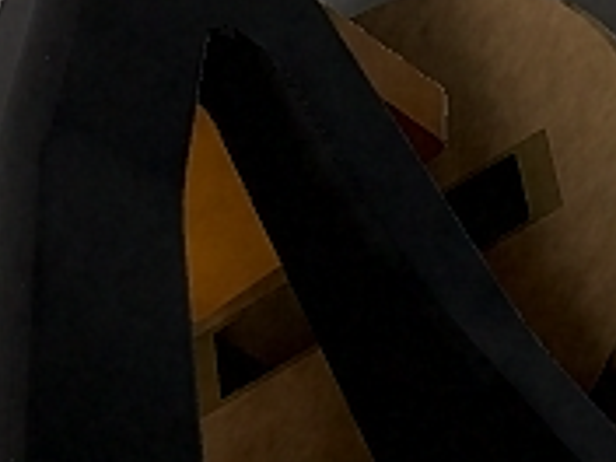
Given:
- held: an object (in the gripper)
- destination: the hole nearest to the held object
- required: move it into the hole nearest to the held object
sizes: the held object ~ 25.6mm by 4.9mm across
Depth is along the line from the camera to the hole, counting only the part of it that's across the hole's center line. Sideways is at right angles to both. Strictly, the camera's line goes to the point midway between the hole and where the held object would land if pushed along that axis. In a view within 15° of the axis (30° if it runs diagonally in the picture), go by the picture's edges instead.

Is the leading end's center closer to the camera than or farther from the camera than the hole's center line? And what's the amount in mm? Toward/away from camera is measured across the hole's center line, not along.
Farther, 4.3 mm
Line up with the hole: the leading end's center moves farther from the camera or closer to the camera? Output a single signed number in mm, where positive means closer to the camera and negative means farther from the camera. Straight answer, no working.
4.3
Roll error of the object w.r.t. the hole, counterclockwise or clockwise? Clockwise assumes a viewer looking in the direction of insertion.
Clockwise
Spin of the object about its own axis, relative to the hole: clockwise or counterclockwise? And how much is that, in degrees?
Clockwise, 4.3°
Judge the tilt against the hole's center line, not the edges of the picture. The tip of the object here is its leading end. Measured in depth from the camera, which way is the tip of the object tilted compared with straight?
Toward the camera
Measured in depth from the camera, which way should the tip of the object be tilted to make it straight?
Away from the camera
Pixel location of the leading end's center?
[320, 213]
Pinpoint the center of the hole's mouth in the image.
[366, 277]
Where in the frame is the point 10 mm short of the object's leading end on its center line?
[210, 140]
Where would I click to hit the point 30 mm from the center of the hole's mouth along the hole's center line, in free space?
[57, 70]
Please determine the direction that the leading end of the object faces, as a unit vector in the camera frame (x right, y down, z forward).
[0.67, 0.53, 0.51]
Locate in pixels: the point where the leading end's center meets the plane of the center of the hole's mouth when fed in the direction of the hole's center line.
[346, 231]
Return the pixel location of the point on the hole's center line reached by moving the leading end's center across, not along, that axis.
[339, 259]
